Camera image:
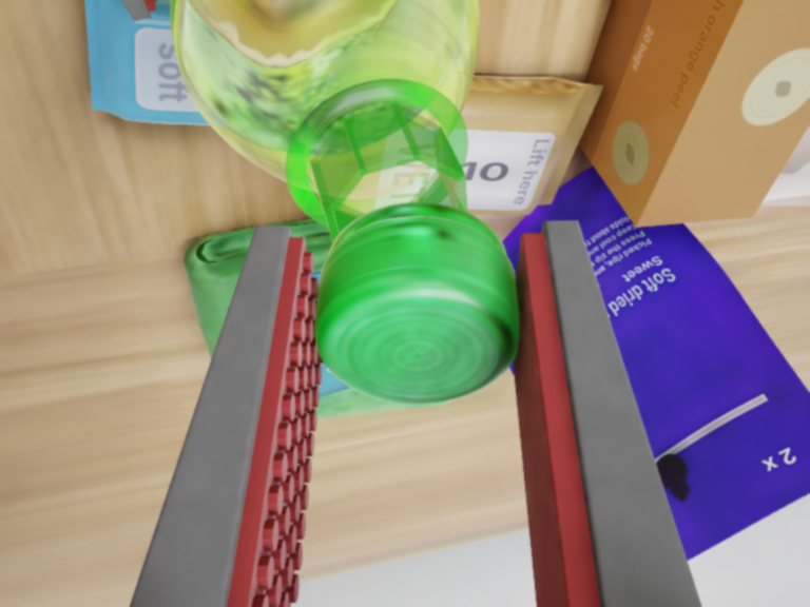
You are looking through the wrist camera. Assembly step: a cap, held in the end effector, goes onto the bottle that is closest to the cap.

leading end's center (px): [417, 267]
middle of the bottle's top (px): [399, 215]
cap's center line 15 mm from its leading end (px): [417, 344]
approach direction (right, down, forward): [-0.26, -0.73, 0.64]
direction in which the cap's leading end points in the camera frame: [0.01, -0.76, 0.64]
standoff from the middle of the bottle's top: 9.0 mm
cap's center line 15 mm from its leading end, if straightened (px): [445, 340]
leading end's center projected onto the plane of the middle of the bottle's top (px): [402, 229]
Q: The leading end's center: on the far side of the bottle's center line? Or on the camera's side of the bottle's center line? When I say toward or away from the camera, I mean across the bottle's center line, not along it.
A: far side
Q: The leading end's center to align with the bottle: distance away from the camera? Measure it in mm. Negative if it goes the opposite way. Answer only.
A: -3.2
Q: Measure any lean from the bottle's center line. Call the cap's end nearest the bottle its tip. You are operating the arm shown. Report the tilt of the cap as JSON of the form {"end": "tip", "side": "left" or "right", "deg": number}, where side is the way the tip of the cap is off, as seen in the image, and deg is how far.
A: {"end": "tip", "side": "right", "deg": 15}
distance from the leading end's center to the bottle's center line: 3.3 mm
